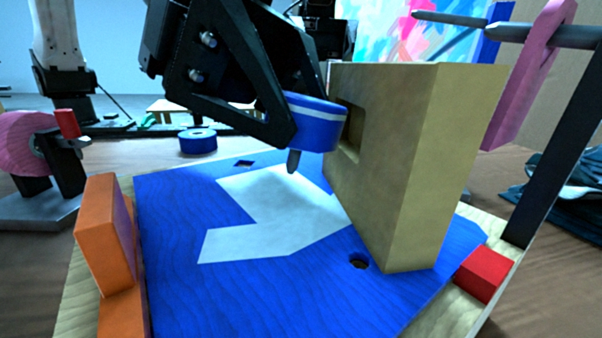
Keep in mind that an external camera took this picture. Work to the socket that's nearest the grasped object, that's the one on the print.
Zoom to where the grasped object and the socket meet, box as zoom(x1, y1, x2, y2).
zoom(220, 70, 360, 210)
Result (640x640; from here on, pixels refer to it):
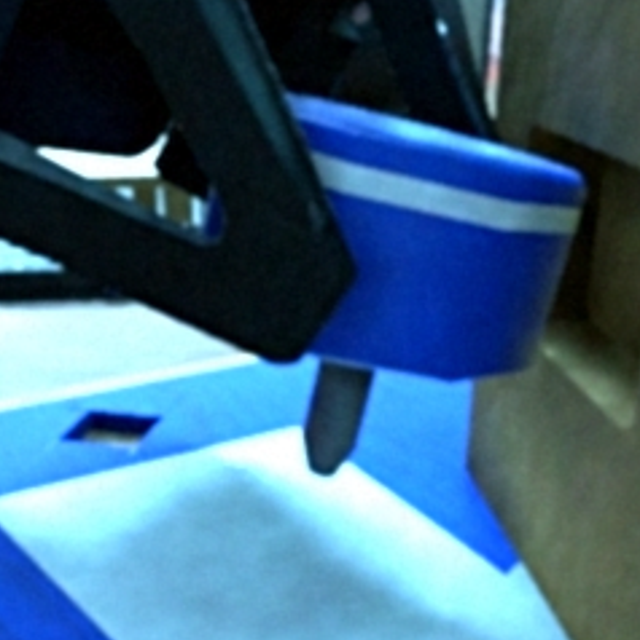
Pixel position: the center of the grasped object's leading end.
x=538, y=265
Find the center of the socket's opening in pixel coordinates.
x=574, y=262
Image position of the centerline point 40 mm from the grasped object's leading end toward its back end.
x=243, y=198
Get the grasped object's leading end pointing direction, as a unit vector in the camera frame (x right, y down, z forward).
[0.96, 0.17, 0.22]
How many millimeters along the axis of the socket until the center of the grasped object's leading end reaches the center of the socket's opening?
5.1 mm
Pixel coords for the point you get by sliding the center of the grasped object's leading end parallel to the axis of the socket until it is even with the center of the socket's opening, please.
x=574, y=264
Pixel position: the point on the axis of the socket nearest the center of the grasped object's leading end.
x=538, y=262
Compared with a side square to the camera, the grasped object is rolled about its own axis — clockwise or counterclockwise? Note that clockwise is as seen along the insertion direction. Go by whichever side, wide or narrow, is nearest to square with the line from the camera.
Clockwise
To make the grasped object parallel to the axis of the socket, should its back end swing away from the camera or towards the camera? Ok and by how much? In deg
0°
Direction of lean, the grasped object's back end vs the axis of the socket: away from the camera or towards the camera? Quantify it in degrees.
0°
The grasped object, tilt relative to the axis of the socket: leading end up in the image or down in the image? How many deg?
Down, 12°
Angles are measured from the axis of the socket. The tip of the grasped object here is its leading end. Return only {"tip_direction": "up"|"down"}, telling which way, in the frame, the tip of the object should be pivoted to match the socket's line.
{"tip_direction": "up"}
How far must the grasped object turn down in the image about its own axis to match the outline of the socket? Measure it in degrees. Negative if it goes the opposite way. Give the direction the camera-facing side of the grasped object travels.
+3
